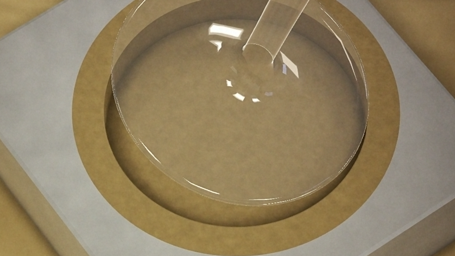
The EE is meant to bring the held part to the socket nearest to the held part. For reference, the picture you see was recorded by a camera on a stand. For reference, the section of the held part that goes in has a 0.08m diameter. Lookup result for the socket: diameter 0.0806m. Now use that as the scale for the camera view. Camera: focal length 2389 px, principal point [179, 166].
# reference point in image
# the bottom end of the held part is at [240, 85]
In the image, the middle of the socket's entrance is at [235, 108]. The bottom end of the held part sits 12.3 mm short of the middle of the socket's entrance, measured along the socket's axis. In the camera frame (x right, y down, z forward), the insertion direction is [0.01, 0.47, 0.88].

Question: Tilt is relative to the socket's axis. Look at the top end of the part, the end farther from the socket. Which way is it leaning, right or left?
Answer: Right
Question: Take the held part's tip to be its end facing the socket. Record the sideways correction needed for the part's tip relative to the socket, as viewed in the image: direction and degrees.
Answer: Right, 14°
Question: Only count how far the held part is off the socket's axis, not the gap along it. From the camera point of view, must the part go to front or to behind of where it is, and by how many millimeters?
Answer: To front, 1.1 mm
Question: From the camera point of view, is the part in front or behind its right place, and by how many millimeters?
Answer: Behind, 1.1 mm
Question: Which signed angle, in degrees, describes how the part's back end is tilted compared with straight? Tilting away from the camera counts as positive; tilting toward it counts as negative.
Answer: -2°
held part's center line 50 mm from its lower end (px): [286, 5]
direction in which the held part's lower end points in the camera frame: [-0.24, 0.42, 0.88]
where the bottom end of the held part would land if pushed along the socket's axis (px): [240, 105]
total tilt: 14°
